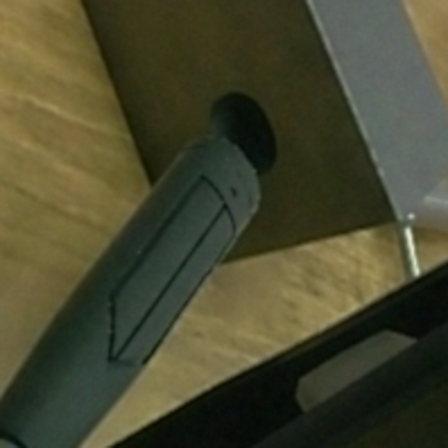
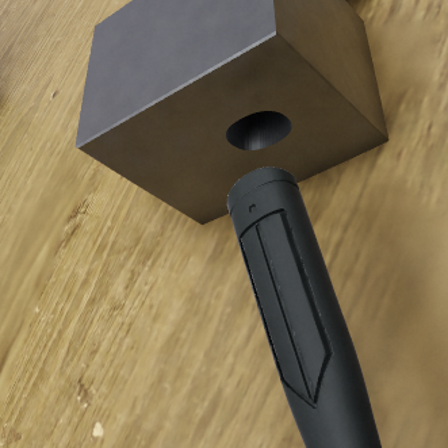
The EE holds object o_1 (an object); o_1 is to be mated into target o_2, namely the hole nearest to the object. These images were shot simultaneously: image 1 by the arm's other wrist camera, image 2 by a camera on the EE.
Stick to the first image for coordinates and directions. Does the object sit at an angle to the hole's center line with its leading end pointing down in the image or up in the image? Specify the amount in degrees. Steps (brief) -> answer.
Leading end at (224, 172)
50 mm back along its center line: (111, 322)
If it were straight, that would be at (91, 259)
The difference has a component of 61.0 px down in the image
At about 5.89 px/mm, that's 61.0 / 5.89 = 10.4 mm
Its back end leans asin(10.4 / 50) = 12° that way, so its leading end points up in the image
Answer: up, 12°
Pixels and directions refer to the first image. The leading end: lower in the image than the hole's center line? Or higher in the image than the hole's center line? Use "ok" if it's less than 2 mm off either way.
ok
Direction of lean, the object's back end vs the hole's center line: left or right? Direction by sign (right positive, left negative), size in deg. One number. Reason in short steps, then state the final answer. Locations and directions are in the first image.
Leading end at (224, 172)
50 mm back along its center line: (111, 322)
If it were straight, that would be at (91, 259)
The difference has a component of 16.9 px right
At about 5.31 px/mm, that's 16.9 / 5.31 = 3.2 mm
Its back end leans asin(3.2 / 50) = 4° that way, so its leading end points left
Answer: 4
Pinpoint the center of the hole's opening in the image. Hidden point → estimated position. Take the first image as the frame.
(242, 134)
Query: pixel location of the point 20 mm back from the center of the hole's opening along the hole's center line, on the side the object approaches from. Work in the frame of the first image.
(201, 159)
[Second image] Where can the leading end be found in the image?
(259, 185)
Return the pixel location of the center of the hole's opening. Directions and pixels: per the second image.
(258, 131)
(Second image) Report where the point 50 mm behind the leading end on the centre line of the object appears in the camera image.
(315, 360)
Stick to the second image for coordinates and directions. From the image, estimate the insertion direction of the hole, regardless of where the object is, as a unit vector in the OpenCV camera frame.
[-0.03, -0.73, 0.68]
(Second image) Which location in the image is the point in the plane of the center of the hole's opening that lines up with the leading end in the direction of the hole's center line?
(255, 116)
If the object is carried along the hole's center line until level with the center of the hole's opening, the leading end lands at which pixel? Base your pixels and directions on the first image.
(270, 142)
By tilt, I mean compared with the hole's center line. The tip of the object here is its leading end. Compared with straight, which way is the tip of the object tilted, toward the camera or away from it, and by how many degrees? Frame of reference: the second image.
Away from the camera, 6°
